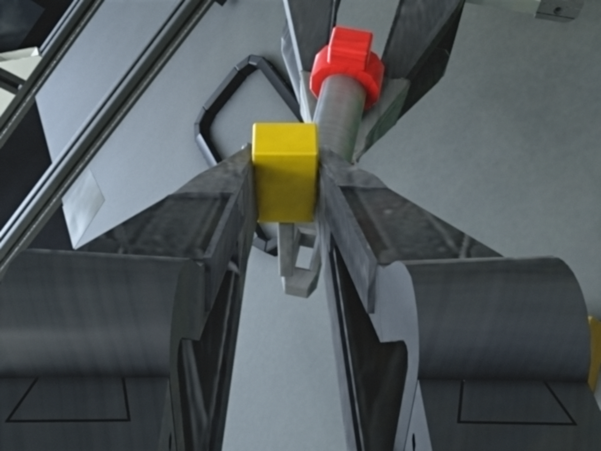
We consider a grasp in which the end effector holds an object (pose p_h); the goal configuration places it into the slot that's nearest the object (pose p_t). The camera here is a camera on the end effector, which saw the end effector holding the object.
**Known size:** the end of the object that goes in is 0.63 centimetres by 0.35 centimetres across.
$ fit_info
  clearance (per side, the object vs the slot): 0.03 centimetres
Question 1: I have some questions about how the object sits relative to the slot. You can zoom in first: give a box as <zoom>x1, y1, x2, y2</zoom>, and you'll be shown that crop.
<zoom>200, 190, 370, 360</zoom>
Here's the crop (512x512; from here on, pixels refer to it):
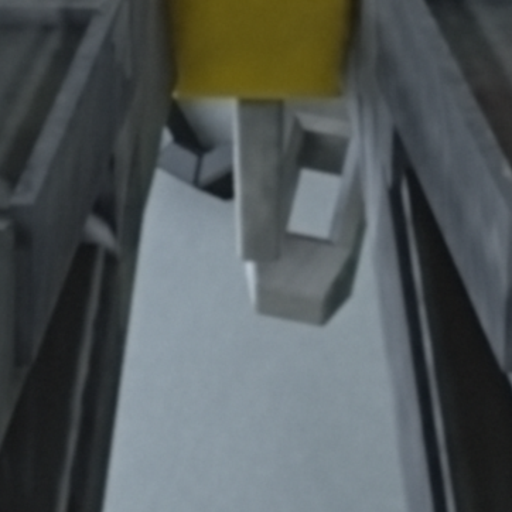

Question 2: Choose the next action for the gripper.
Tilt the object's back end 4.8° nearer to the camera, pivoting on its leading end. Roll it 12.6° clockwise, as seen from its back end. Move the object 4.3 mm to the right and 6.8 mm further from the camera. Then slide it straight in.

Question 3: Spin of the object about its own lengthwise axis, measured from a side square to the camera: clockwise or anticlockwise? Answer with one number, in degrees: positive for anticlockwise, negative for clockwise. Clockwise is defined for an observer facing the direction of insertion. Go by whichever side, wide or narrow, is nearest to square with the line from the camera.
-0.5

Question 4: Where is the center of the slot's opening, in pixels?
(315, 178)

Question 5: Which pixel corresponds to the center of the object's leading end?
(260, 243)

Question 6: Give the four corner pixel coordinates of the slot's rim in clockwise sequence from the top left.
(301, 119), (355, 130), (330, 237), (274, 226)

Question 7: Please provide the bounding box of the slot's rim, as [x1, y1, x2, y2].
[274, 119, 355, 237]

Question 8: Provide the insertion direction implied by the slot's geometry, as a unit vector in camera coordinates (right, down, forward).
[-0.02, 0.49, 0.87]

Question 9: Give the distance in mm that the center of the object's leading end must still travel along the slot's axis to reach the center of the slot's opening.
1.6 mm

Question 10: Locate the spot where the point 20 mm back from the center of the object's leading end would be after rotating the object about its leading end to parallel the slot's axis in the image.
(261, 120)

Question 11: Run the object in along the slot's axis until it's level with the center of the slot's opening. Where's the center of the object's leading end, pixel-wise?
(260, 252)
